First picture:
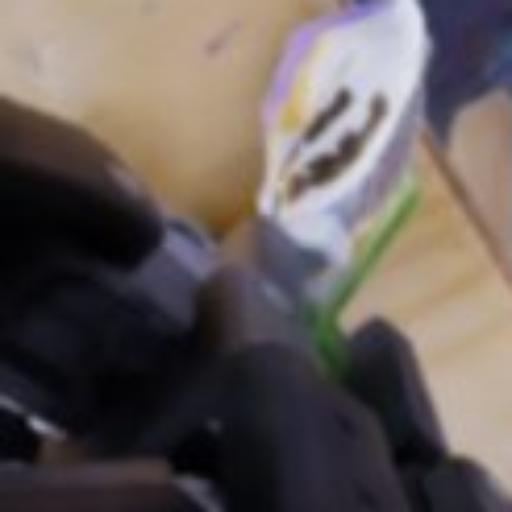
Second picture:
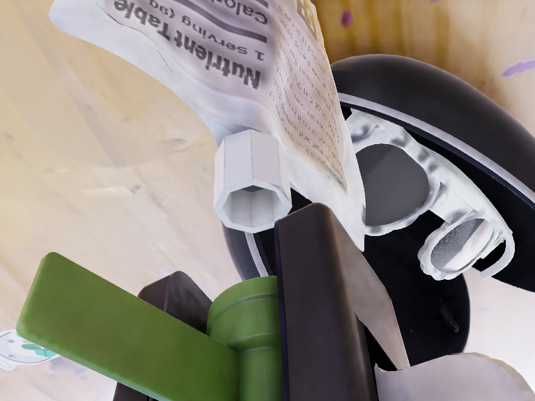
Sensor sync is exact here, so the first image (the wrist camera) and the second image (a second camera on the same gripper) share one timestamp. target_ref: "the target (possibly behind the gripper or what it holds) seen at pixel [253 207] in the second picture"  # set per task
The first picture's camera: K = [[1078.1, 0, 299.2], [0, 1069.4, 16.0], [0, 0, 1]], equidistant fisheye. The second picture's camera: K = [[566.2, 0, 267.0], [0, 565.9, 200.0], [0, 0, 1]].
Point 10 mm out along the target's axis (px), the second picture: (255, 256)
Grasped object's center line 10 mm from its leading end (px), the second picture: (274, 381)
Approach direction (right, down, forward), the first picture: [0.13, -0.16, 0.98]

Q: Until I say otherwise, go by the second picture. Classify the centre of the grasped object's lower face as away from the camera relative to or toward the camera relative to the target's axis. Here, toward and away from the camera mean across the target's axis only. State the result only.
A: Away
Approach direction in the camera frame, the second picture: [-0.05, -0.71, 0.70]
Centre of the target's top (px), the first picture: (304, 276)
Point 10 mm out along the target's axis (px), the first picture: (295, 304)
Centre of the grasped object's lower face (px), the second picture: (274, 316)
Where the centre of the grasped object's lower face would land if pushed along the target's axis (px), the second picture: (266, 212)

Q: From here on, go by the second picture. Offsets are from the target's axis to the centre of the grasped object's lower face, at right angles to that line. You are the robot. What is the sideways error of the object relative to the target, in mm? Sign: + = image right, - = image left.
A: +2.1 mm

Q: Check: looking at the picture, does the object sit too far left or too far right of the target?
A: Too far right

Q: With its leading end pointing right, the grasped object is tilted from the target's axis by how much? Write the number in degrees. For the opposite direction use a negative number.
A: 3

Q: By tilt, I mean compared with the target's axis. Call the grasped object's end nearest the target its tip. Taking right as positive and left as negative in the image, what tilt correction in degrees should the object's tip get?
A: -3°
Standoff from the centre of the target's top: 19.6 mm

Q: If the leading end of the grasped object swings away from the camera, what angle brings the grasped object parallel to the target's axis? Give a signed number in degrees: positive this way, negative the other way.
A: -3
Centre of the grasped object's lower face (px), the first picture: (279, 349)
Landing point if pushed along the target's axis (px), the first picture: (299, 291)
